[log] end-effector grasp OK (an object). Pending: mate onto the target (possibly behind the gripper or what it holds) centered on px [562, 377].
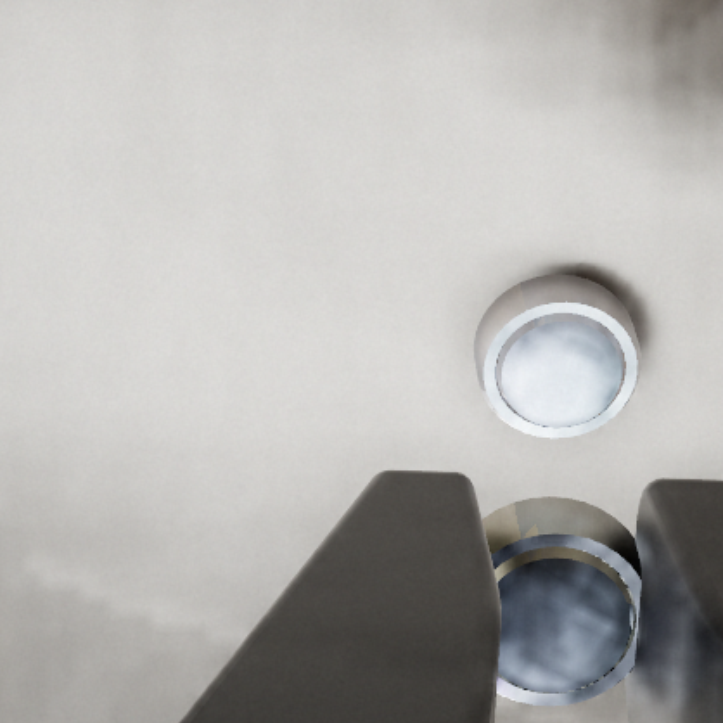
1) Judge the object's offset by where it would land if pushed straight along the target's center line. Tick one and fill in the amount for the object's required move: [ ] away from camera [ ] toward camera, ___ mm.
Away from camera, 4.7 mm
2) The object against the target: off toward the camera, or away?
toward the camera
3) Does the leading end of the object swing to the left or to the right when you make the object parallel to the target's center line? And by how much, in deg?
0.3° left
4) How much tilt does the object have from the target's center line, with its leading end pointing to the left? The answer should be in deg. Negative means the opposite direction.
-0.3
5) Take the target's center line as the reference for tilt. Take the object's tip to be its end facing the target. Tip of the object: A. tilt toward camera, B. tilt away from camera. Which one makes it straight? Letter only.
A
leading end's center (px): x=546, y=583
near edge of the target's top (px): x=546, y=306
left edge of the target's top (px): x=482, y=394
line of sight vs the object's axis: 30.9°
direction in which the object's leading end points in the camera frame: [0.00, -0.28, 0.96]
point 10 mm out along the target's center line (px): x=587, y=479
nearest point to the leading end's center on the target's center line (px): x=631, y=659
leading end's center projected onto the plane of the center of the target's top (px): x=491, y=311
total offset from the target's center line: 5.5 mm
